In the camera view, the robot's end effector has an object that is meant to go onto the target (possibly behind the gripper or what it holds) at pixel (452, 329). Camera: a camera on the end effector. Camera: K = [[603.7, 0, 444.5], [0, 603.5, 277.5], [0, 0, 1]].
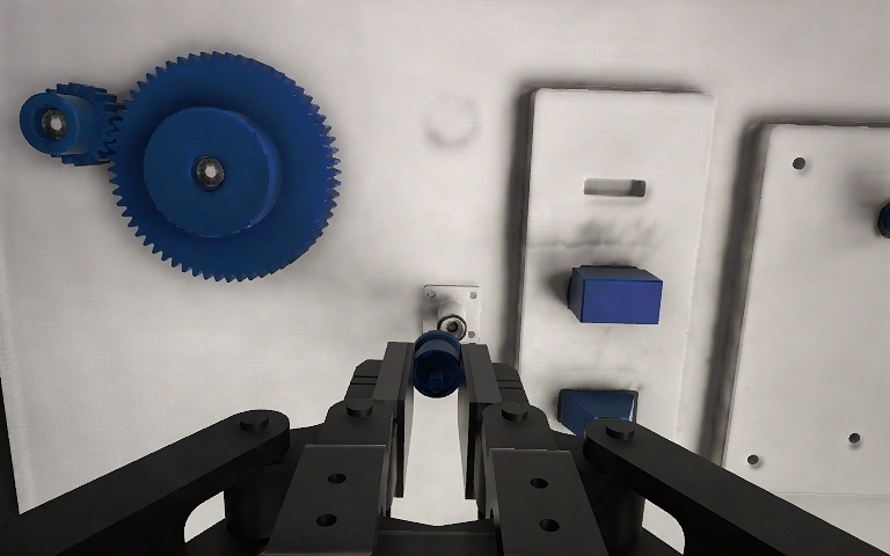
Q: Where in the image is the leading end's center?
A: (437, 354)
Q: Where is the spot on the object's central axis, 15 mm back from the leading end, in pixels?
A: (436, 375)
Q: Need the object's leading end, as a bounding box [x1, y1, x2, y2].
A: [411, 329, 463, 378]
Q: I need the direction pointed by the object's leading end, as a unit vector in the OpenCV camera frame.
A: [0.00, -0.23, 0.97]
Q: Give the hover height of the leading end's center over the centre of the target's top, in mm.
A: 1.8
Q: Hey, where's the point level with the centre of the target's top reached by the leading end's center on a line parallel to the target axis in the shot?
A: (437, 351)
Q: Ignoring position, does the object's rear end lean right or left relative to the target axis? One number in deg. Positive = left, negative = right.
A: 0.1
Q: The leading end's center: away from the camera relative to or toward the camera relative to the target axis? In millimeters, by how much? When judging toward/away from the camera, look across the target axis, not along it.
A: 6.7 mm away
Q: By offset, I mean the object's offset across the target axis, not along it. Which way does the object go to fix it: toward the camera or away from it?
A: Toward the camera, 6.7 mm.
